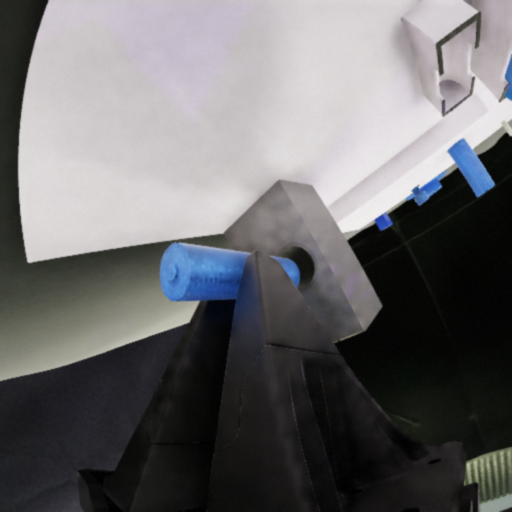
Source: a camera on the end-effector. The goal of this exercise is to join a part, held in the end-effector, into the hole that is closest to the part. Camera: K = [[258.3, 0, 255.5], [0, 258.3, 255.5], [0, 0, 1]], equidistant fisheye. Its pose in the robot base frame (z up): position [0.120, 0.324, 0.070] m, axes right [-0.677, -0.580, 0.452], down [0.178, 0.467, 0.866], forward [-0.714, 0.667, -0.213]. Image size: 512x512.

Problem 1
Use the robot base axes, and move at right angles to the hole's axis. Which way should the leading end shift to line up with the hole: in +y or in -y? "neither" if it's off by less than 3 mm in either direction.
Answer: -y
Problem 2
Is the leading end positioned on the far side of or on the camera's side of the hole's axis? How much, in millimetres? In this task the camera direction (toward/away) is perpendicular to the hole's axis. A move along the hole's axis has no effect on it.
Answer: far side, 4 mm
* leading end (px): (284, 277)
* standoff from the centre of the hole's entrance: 3 mm
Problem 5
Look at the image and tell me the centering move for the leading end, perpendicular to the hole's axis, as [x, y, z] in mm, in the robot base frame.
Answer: [-0.3, -4.4, -1.3]
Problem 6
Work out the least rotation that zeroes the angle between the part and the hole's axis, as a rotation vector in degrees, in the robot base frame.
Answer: [-1, -11, 7]
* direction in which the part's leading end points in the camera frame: [0.63, 0.09, 0.77]
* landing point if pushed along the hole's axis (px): (289, 275)
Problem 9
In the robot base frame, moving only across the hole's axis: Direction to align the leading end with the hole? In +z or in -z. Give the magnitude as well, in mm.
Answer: -z, 1 mm
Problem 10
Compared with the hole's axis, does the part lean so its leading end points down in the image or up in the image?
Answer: down
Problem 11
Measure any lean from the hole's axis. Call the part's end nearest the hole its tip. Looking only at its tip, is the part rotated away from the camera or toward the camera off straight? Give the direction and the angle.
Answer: Away from the camera, 5°
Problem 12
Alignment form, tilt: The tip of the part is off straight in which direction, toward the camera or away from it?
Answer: The tip is off straight by 5° away from the camera.
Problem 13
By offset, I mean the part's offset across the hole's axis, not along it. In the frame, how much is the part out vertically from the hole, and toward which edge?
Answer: 2 mm, toward the bottom edge
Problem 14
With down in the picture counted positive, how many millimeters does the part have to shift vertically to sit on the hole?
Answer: -2 mm
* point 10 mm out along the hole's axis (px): (281, 272)
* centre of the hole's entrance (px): (295, 267)
